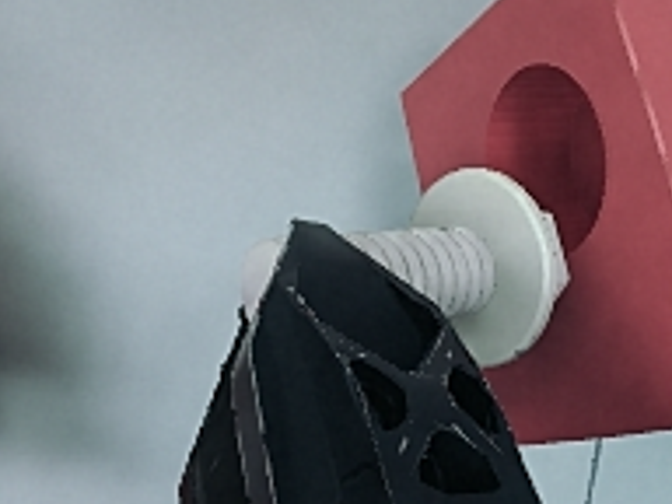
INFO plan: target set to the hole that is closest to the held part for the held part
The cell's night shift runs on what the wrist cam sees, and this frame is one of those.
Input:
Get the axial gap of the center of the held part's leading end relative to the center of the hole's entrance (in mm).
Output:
5
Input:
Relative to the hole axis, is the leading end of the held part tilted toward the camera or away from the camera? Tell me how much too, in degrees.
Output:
14 degrees away
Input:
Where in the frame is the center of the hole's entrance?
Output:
[539, 162]
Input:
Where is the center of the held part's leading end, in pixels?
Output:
[520, 262]
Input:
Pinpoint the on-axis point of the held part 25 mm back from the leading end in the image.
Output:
[418, 275]
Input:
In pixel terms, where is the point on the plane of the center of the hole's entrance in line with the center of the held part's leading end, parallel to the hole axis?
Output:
[540, 259]
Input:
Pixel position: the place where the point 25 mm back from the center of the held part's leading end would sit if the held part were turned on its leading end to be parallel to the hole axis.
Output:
[397, 280]
